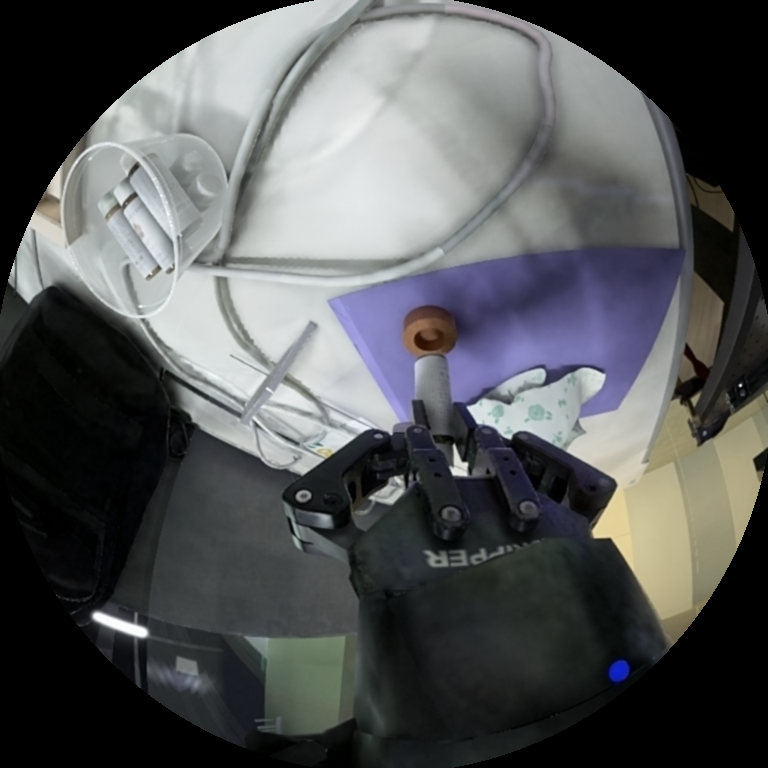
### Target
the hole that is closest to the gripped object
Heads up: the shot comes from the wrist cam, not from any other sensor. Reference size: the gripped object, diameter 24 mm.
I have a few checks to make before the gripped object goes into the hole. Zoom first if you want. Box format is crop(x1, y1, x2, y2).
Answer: crop(390, 320, 560, 490)
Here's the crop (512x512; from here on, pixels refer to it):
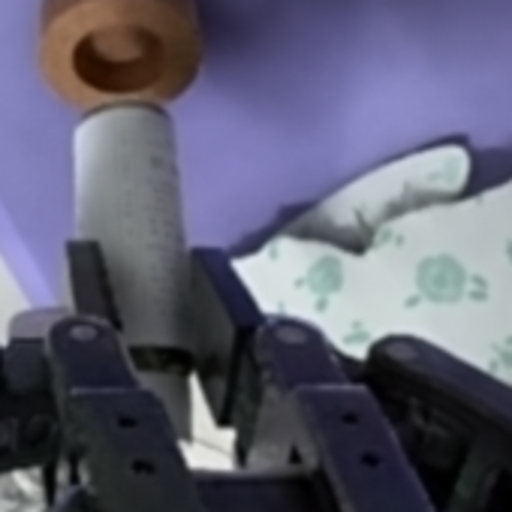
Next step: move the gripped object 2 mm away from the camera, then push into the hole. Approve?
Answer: Not yet. Tilt the gripped object's back end 9.0 degrees toward the camera, pivoting on its leading end. Then make that move, and push it straight in.
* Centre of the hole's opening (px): (120, 60)
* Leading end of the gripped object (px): (124, 124)
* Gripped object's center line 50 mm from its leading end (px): (136, 326)
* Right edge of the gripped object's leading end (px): (174, 121)
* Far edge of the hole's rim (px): (122, 94)
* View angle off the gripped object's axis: 56.5 degrees
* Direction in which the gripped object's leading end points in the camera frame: [0.03, -0.88, 0.48]
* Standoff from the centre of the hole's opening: 24 mm
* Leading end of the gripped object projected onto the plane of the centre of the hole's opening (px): (120, 54)
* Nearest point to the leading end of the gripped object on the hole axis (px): (124, 129)
